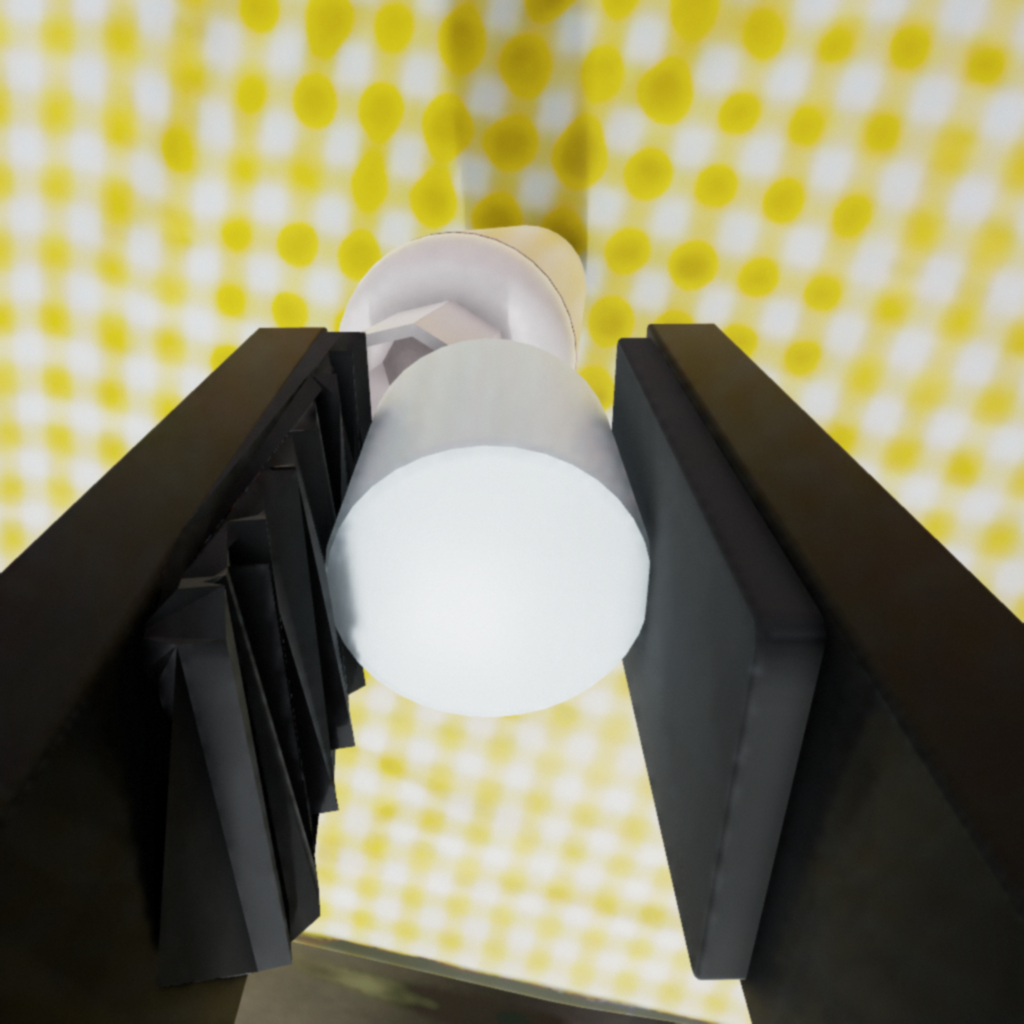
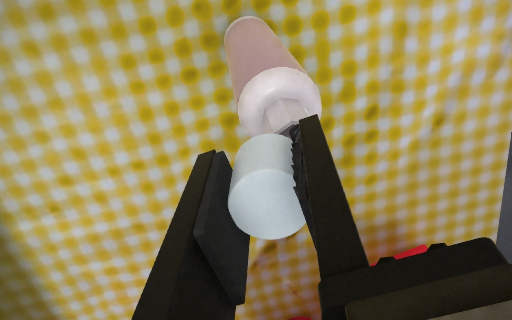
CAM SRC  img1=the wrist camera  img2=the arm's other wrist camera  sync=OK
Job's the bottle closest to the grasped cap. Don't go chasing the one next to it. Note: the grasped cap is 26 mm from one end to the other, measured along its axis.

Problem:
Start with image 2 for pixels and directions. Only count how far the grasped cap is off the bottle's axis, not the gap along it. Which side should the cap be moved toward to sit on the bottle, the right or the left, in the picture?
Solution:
right

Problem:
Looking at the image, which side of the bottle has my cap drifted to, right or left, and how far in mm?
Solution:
Left, 12 mm

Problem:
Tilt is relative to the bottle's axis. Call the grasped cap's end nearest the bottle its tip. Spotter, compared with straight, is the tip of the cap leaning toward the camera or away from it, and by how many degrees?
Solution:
Away from the camera, 7°

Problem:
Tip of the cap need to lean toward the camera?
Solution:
Yes

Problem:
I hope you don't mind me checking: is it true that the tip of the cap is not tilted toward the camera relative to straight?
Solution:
Yes

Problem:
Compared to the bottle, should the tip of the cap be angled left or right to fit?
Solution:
Left.

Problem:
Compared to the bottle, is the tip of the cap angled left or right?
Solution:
Right.
